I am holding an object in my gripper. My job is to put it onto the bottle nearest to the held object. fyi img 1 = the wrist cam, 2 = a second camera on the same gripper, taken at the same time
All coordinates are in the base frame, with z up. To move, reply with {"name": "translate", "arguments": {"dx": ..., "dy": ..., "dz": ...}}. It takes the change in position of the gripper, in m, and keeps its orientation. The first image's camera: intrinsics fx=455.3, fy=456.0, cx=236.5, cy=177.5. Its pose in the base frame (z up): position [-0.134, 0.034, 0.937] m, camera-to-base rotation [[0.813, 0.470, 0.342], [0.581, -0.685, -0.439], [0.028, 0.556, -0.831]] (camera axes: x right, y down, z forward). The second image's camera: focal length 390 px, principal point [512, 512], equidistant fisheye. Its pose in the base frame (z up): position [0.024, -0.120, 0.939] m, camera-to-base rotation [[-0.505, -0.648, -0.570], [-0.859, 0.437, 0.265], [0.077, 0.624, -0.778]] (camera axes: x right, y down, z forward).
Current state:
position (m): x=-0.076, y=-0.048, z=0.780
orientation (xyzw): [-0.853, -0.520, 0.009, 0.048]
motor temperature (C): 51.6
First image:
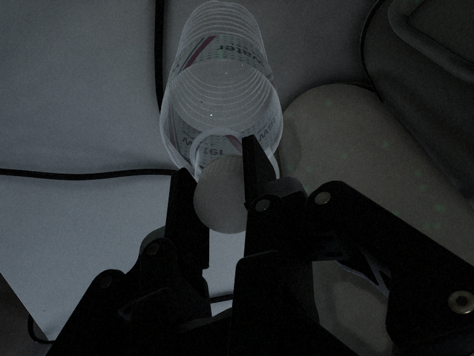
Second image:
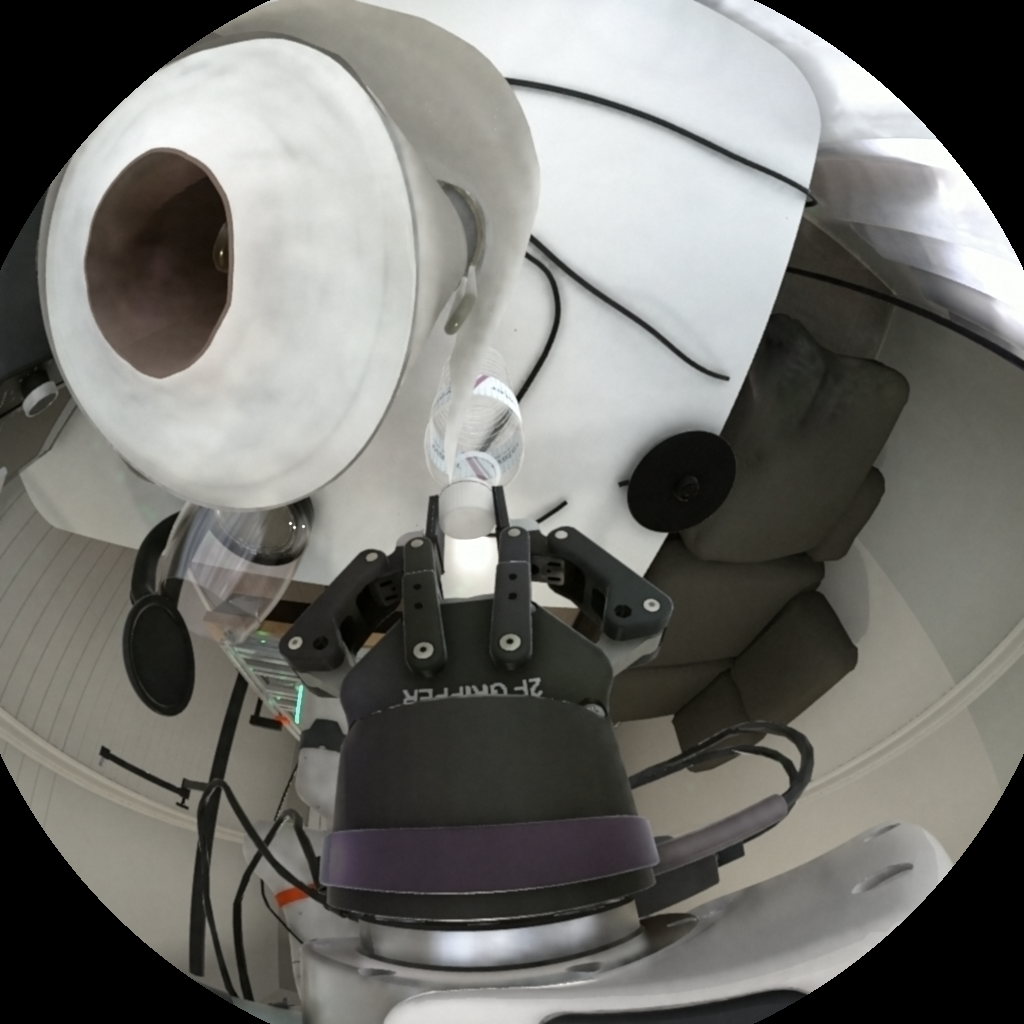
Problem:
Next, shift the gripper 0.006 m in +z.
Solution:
{"name": "translate", "arguments": {"dx": 0.000, "dy": 0.000, "dz": 0.006}}
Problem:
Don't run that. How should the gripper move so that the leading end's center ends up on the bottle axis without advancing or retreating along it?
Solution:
{"name": "translate", "arguments": {"dx": -0.004, "dy": -0.003, "dz": 0.000}}
